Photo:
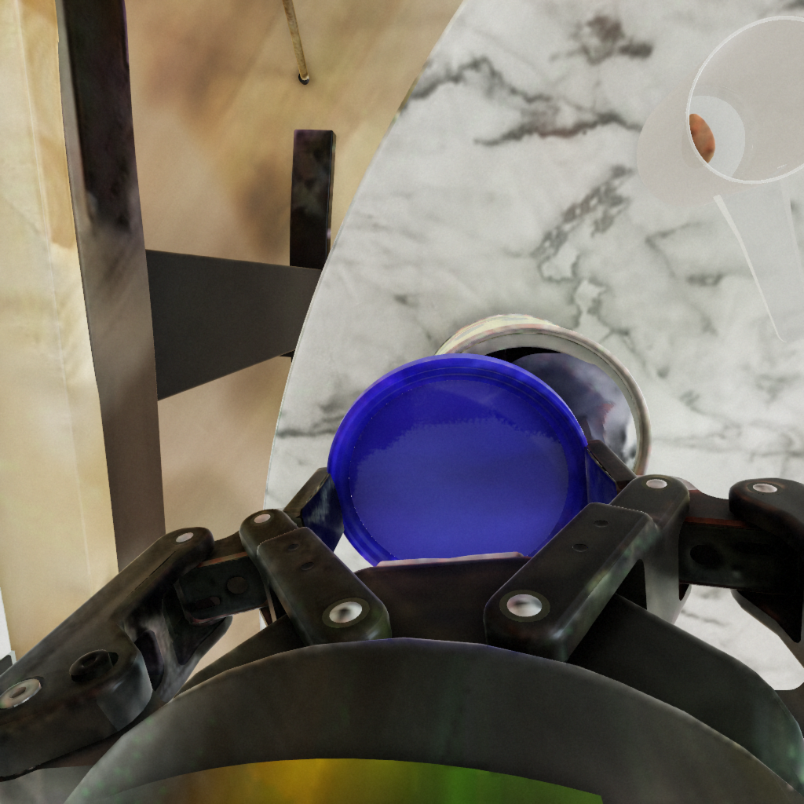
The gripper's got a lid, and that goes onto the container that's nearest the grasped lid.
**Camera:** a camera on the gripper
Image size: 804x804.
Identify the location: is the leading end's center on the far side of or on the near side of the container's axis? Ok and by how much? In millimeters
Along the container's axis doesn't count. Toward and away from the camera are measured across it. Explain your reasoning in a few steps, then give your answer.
Leading end at (455, 479), container at (522, 447)
Gap along the axis ≈ 8.5 mm
Pushed straight on, it lands at (456, 469)
Its miss has a component of 15.9 px to the far side
Scale that way ≈ 2.71 px/mm
Offset = 15.9 / 2.71 = 5.9 mm
Final answer: Far side, 5.9 mm

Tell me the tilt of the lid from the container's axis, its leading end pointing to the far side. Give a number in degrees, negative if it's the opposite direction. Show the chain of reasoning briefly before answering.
Leading end at (455, 479)
10 mm back along its center line: (456, 494)
If it were straight, that would be at (455, 492)
The difference has a component of 2.8 px to the far side
At about 2.94 px/mm, that's 2.8 / 2.94 = 1.0 mm
Its tail end leans asin(1.0 / 10) = 6° that way, so its leading end points to the near side
Final answer: -6

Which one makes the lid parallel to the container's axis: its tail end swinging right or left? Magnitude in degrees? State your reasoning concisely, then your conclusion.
Leading end at (455, 479)
10 mm back along its center line: (456, 494)
If it were straight, that would be at (455, 492)
The difference has a component of 0.6 px right
At about 3.16 px/mm, that's 0.6 / 3.16 = 0.2 mm
Its tail end leans asin(0.2 / 10) = 1° that way, so its leading end points left
Final answer: Left, 1 deg
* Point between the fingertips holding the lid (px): (456, 468)
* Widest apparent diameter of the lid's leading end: 258 px
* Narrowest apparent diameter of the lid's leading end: 231 px
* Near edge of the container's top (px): (509, 324)
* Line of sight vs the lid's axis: 28 deg
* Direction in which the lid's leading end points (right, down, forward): [0.10, -0.33, 0.94]
